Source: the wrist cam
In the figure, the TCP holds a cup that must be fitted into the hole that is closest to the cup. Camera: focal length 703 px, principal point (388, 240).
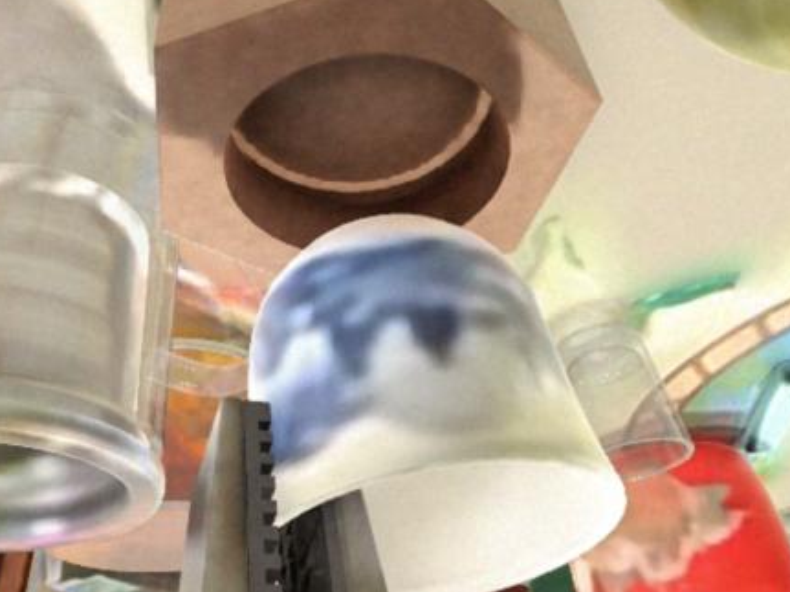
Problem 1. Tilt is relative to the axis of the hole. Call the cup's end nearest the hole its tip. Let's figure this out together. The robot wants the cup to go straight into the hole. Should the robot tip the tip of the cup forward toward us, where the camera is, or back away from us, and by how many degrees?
Forward toward us, 5 degrees.
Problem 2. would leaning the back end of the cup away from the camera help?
yes
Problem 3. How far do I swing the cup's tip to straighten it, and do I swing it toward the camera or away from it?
5°, toward the camera
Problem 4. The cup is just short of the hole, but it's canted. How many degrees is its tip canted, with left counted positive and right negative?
+3°
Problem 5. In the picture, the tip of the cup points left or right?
left
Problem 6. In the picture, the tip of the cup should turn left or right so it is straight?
right
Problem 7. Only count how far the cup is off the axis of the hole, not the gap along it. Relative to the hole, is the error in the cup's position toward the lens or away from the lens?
Away from the lens
